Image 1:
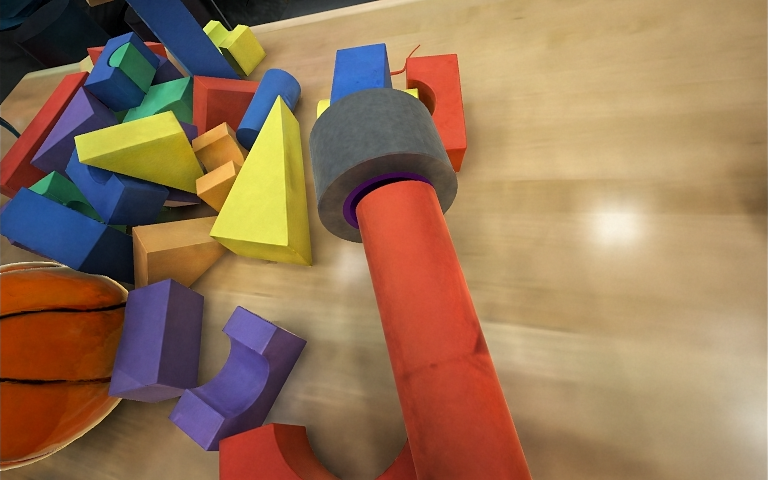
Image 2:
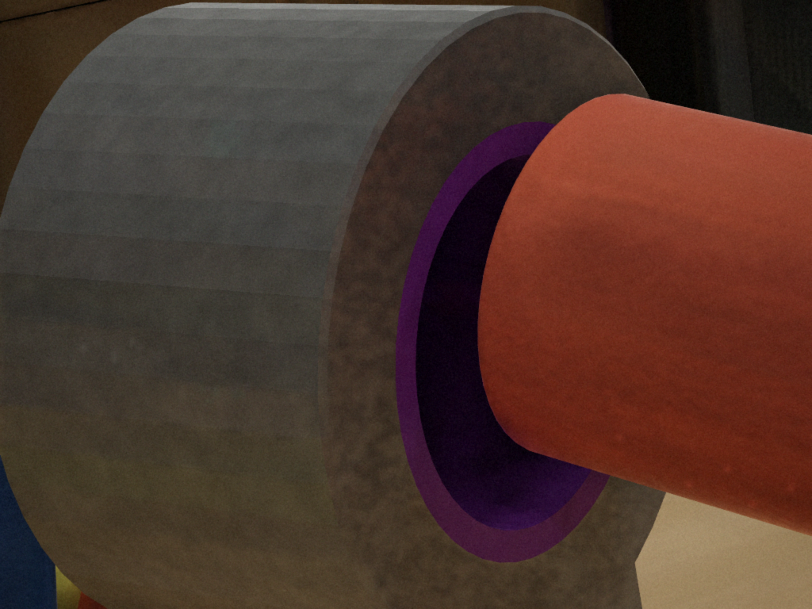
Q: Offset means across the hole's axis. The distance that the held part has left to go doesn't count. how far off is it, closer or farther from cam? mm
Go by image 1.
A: closer, 6.9 mm
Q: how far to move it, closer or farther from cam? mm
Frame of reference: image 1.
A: farther, 6.9 mm
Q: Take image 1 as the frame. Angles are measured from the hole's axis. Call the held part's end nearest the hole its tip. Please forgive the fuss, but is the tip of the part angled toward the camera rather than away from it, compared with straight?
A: Yes
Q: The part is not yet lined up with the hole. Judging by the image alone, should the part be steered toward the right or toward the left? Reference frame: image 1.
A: Toward the left
